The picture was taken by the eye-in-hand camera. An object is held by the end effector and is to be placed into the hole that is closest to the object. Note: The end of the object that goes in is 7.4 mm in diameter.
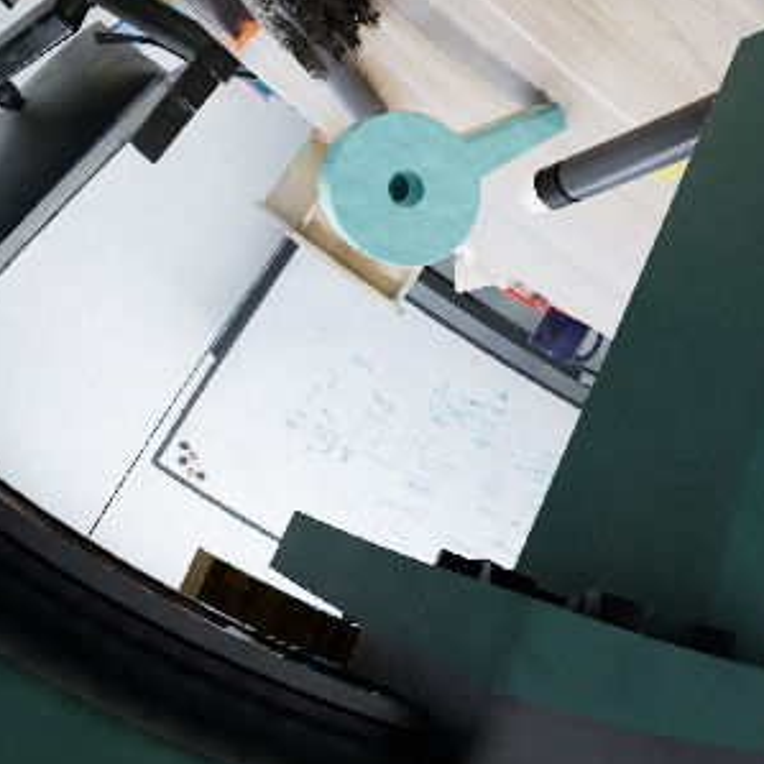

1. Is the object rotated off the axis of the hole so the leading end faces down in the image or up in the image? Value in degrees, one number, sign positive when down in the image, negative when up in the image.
19

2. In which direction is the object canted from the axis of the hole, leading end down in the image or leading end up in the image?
down

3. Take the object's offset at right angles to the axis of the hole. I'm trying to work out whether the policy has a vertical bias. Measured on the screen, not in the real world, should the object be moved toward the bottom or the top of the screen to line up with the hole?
Bottom

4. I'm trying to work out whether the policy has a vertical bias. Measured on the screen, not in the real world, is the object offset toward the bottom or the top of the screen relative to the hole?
Top

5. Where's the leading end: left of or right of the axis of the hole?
left

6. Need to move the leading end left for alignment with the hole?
no

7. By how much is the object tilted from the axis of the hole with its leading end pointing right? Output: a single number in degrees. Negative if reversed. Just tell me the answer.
-23

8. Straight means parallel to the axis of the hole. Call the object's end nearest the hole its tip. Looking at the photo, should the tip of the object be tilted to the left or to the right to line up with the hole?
To the right.
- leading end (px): (530, 196)
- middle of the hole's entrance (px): (406, 189)
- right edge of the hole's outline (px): (424, 191)
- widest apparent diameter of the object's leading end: 37 px
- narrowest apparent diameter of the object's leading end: 25 px

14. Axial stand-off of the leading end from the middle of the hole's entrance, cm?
Can't tell exactly when looking along the axis: probably 9.20 to 12.00 cm. A look from the side would settle it.
